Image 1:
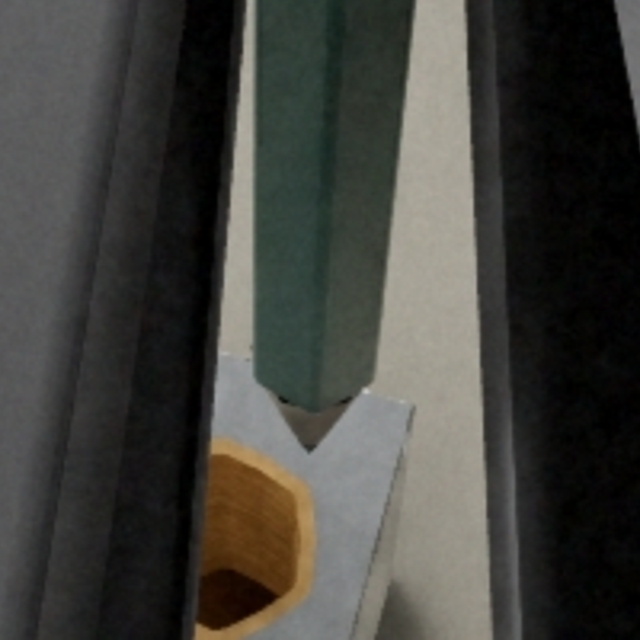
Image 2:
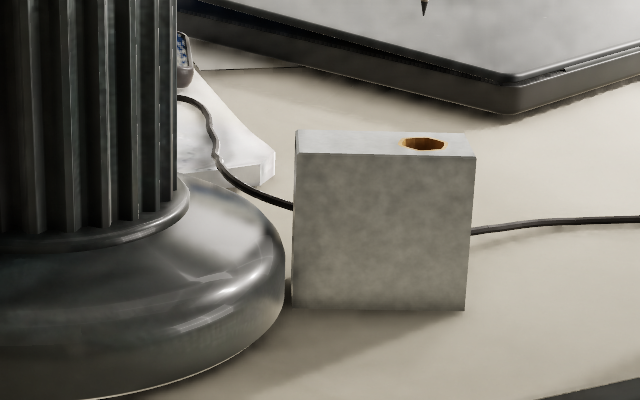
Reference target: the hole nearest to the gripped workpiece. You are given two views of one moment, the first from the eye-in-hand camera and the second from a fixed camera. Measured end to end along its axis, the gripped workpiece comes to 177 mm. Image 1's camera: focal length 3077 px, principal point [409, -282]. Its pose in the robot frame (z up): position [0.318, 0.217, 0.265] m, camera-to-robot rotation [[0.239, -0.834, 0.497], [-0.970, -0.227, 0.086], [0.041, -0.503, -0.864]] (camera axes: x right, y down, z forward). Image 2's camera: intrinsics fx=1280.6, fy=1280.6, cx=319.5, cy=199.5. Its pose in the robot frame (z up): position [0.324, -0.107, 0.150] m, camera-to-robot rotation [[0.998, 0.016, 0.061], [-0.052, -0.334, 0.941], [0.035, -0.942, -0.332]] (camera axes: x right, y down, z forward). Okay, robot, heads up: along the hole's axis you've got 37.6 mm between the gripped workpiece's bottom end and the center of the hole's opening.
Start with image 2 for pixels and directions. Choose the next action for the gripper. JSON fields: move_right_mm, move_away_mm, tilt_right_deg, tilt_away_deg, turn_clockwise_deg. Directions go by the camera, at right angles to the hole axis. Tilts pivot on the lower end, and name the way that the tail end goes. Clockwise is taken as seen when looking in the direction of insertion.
{"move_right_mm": 2.1, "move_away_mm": 7.4, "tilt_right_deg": -1, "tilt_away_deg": 0, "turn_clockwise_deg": 0}
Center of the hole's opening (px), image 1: [218, 540]
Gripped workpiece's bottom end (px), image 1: [309, 450]
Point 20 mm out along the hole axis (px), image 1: [214, 457]
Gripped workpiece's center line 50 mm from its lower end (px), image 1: [327, 114]
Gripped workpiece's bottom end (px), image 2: [423, 15]
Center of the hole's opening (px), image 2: [423, 143]
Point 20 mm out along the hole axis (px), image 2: [427, 74]
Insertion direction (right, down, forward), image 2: [-0.04, 0.94, 0.33]
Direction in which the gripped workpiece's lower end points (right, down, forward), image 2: [-0.05, 0.94, 0.33]
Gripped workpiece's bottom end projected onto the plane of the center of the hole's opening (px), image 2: [414, 151]
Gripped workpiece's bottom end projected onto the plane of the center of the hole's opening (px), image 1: [302, 608]
